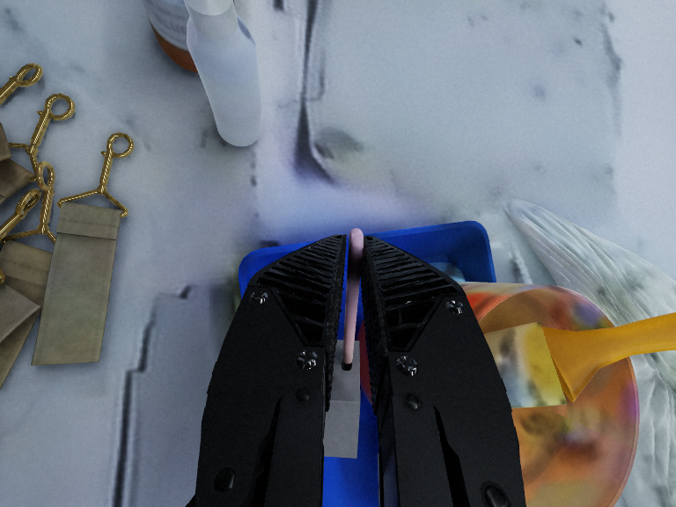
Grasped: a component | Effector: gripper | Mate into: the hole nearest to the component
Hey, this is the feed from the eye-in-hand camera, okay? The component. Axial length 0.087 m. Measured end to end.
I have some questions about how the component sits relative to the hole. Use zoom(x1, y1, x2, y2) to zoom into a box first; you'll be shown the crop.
zoom(310, 290, 410, 390)
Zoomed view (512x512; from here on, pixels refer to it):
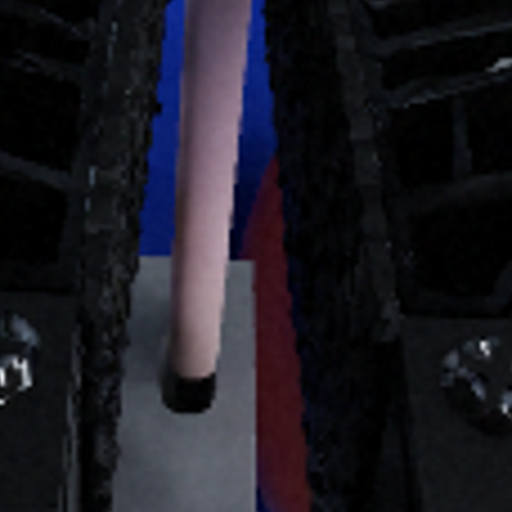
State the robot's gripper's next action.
Swing the component's rear end 12° further from the camera, pivoting on its leading end. Move the component 1.6 mm nearer to the camera. Then guide it straight in.
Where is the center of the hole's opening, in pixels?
(187, 368)
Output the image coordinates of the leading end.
(192, 338)
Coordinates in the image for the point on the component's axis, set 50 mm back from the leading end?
(214, 44)
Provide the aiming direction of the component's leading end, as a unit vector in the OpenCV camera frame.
[-0.02, 0.78, 0.63]
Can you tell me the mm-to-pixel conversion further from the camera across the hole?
7.0
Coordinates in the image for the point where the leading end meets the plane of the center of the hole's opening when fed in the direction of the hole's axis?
(192, 357)
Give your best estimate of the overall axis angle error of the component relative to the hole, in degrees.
12°
